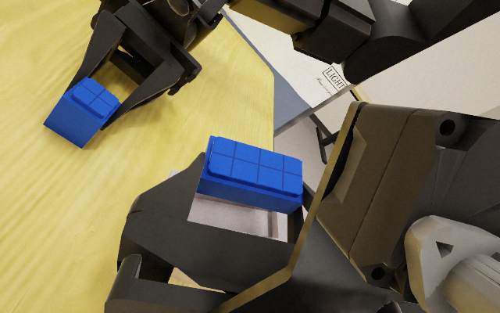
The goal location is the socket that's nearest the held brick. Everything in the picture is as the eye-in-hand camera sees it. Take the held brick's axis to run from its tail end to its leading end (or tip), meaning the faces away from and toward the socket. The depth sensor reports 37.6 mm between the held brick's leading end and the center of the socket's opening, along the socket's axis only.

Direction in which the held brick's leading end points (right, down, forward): [-0.32, 0.53, 0.78]

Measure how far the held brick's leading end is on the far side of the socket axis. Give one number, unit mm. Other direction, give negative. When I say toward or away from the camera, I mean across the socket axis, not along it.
-6
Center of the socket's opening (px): [235, 210]
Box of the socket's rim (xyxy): [185, 185, 278, 238]

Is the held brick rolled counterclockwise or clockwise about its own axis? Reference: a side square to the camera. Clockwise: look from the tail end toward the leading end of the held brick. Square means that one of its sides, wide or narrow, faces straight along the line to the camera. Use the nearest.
Counterclockwise

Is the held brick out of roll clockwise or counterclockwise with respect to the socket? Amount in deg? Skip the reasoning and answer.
Counterclockwise, 1°

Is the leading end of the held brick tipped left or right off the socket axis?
Left

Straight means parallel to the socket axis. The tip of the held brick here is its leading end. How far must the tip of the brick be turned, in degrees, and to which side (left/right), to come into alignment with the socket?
9 degrees, right

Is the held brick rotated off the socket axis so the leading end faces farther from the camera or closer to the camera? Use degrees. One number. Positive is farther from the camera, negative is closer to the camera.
15

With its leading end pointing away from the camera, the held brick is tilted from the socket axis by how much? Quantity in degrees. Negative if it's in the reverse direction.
15
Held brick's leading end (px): [246, 182]
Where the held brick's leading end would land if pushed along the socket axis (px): [235, 217]
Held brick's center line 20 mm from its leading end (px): [256, 168]
